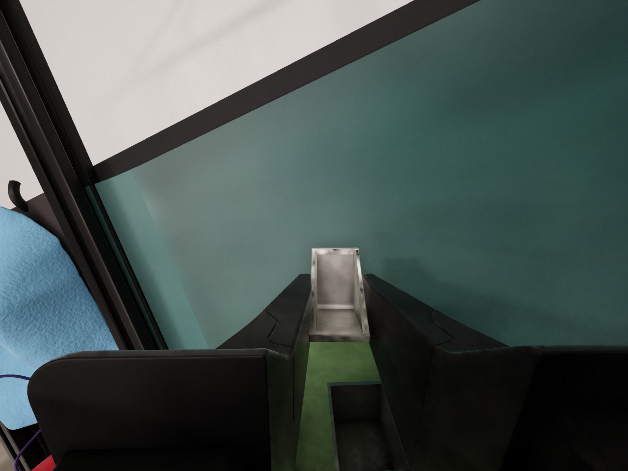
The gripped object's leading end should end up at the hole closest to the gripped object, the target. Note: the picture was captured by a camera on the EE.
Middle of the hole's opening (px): (364, 420)
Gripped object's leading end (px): (337, 327)
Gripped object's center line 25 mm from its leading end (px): (336, 256)
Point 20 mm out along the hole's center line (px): (365, 366)
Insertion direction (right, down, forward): [0.02, 0.97, 0.23]
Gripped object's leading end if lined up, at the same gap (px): (365, 354)
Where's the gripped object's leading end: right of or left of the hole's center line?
Left
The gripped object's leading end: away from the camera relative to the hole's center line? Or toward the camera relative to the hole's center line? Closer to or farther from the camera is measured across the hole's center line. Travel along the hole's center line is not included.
Away
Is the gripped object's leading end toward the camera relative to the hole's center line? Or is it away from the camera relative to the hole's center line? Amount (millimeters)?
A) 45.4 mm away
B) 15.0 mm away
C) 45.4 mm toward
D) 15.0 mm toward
B
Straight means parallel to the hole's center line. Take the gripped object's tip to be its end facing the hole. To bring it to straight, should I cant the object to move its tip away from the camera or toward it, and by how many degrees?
Tip away from the camera, 12°
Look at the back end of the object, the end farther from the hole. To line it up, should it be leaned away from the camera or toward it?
Toward it
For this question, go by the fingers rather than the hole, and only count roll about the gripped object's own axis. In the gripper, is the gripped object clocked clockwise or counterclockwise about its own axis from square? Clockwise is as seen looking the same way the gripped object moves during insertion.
Clockwise
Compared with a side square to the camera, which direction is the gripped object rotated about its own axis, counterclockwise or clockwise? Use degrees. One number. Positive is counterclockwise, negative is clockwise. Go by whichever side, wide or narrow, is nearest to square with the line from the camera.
3
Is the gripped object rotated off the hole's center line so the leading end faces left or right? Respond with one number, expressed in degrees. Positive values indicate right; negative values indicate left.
1
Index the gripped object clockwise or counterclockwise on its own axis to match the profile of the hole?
Counterclockwise
